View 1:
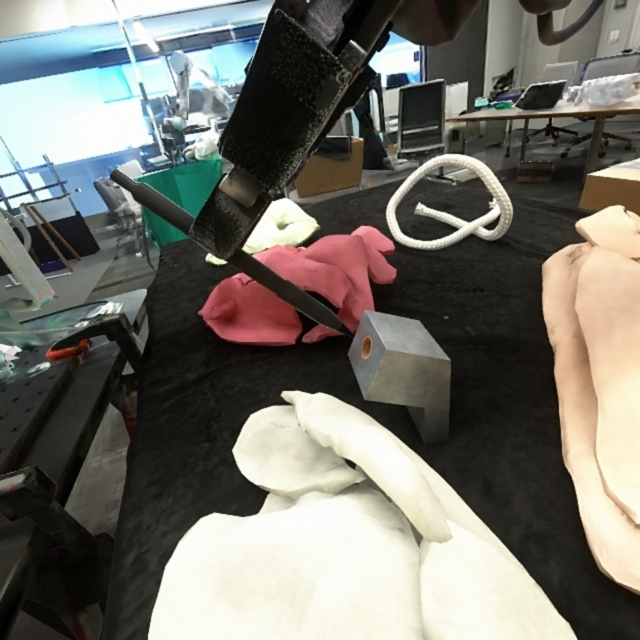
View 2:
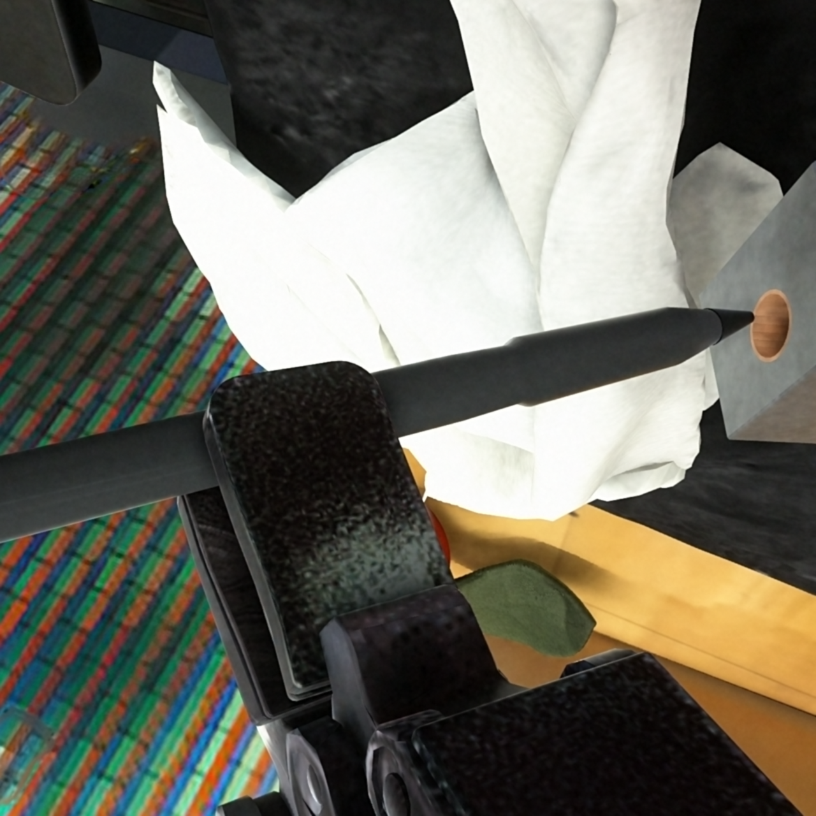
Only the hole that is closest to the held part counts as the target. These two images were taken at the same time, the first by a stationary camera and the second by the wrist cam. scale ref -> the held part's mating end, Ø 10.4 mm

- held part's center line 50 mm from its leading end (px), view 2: (517, 373)
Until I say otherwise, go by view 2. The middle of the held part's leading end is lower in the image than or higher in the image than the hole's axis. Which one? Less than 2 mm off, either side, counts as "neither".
neither
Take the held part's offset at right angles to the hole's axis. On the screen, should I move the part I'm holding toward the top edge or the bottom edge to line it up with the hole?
bottom
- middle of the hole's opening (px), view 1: (366, 347)
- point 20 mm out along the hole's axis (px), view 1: (334, 341)
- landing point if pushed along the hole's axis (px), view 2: (792, 320)
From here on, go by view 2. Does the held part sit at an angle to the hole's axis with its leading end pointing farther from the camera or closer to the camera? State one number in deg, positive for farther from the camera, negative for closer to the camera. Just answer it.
+18.4
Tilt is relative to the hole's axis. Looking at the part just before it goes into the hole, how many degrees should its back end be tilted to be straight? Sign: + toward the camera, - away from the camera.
-18.4°
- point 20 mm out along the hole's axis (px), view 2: (669, 318)
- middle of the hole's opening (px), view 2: (770, 325)
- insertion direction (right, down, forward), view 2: [0.98, 0.05, 0.17]
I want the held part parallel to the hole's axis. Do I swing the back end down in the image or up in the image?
up
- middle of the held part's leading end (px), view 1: (352, 335)
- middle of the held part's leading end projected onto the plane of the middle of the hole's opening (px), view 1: (365, 337)
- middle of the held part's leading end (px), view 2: (749, 316)
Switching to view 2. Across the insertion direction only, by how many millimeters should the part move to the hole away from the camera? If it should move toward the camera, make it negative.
+6.7 mm
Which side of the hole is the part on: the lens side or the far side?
the lens side
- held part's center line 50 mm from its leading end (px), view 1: (281, 287)
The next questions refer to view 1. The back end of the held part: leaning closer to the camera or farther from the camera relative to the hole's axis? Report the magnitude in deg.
closer, 3.5 degrees
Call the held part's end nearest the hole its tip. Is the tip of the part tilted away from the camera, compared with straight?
Yes
